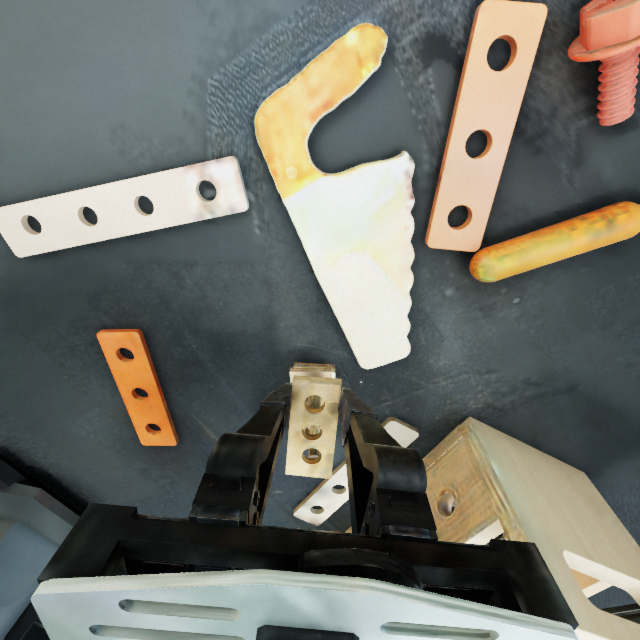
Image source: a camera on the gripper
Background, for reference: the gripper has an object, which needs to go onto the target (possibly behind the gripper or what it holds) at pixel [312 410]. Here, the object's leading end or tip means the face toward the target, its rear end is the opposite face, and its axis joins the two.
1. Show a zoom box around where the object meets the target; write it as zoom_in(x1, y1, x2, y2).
zoom_in(210, 290, 470, 550)
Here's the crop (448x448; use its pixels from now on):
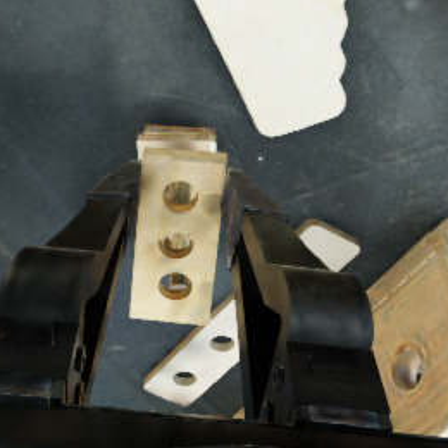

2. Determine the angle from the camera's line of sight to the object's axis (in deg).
38

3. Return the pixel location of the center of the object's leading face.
(175, 235)

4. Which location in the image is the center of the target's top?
(177, 208)

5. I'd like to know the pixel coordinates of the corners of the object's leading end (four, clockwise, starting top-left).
(139, 146), (226, 152), (208, 315), (131, 309)

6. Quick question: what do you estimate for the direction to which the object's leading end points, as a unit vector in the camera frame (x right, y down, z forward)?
[0.02, -0.34, 0.94]

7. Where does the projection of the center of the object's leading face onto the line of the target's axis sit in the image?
(173, 262)

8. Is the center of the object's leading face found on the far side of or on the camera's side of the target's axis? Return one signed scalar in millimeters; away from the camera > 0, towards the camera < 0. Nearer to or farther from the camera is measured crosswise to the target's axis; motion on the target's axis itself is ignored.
-14.1

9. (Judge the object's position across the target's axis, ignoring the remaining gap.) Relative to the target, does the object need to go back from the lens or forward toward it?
Back from the lens, 14.1 mm.

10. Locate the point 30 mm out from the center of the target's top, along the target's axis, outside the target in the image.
(173, 265)

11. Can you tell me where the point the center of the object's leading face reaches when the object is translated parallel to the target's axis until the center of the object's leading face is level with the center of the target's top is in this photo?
(179, 182)

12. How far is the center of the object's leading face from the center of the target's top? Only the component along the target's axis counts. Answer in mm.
28.7 mm

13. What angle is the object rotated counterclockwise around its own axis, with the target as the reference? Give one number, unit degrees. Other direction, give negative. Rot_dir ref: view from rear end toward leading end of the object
-6

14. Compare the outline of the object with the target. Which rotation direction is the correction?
Counterclockwise

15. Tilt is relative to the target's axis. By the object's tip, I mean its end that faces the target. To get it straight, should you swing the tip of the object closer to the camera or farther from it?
closer

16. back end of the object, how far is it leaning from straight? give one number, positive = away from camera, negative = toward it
-8°
